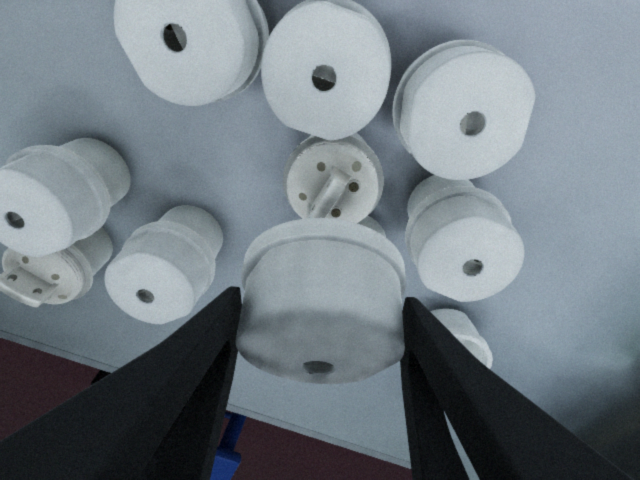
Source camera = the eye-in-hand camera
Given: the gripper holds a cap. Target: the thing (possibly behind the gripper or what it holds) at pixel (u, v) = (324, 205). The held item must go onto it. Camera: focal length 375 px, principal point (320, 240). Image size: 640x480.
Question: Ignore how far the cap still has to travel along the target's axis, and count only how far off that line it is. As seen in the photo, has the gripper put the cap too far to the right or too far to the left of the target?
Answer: It has put it too far to the right.

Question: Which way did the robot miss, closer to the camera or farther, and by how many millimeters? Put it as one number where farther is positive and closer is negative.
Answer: +1.8 mm

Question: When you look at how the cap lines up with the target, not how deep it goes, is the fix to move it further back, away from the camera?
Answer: No

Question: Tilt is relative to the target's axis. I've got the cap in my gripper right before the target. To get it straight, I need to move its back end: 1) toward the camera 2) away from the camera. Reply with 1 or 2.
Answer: 1

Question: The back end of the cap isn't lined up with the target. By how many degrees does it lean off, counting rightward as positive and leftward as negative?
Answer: +3°

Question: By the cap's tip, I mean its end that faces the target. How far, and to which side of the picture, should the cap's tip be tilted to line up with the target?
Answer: 3° to the right
